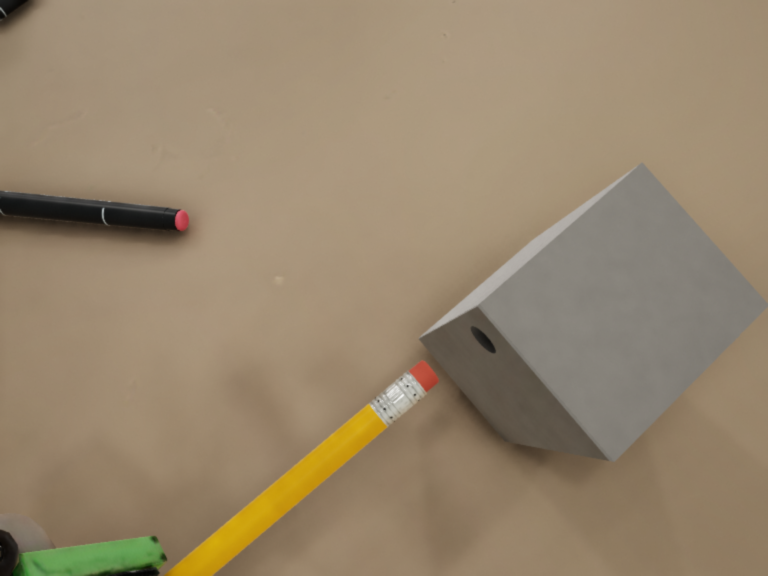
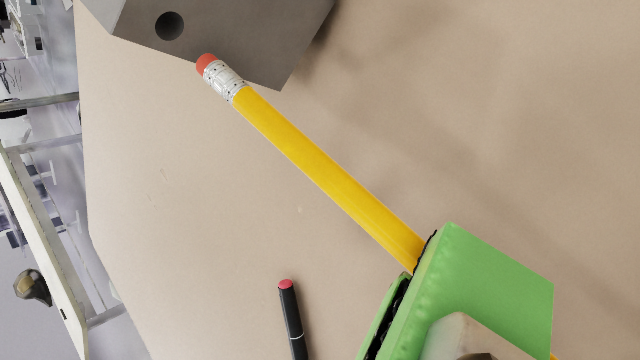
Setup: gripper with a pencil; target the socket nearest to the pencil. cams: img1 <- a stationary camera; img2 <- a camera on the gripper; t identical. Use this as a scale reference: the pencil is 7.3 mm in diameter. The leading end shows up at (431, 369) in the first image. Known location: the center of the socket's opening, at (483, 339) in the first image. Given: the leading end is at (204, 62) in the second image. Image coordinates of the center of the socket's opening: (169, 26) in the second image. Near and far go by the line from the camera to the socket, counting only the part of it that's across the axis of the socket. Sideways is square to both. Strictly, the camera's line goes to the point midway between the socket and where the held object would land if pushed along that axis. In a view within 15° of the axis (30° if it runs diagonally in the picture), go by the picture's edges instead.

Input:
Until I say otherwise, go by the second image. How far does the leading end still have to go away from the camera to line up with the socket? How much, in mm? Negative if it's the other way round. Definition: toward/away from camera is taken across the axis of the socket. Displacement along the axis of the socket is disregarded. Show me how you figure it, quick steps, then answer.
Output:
The second image: leading end at (204, 62), socket at (169, 26)
The first image: leading end at (431, 369), socket at (483, 339)
Let g be the gap along the axis, d the offset away from the second image's camera, and s the offset downward in the second image
s ≈ 0.5 mm
In the second image it looks 12.1 mm out along the axis: 0.59 g + 0.8 d = 12.1
In the first image it looks 14.0 mm out along the axis: 0.96 g + 0.25 d - 0.13 s = 14.0
Solving: g = 13.3 mm, d = 5.3 mm
Final answer: -5.3
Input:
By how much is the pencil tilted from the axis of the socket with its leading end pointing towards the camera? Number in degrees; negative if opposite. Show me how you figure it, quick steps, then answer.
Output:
If it were straight, the pencil would be seen about 42° from end-on
It's seen about 49° from end-on
Its back end leans 49 - 42 = 7° farther from the camera, so its leading end points closer to the camera
Final answer: +7
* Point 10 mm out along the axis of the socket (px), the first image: (452, 367)
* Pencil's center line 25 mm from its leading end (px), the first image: (351, 437)
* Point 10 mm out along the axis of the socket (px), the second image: (188, 44)
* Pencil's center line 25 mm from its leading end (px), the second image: (263, 116)
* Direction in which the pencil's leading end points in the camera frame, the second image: [-0.70, -0.65, 0.30]
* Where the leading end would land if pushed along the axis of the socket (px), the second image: (180, 39)
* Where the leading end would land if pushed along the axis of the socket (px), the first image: (471, 334)
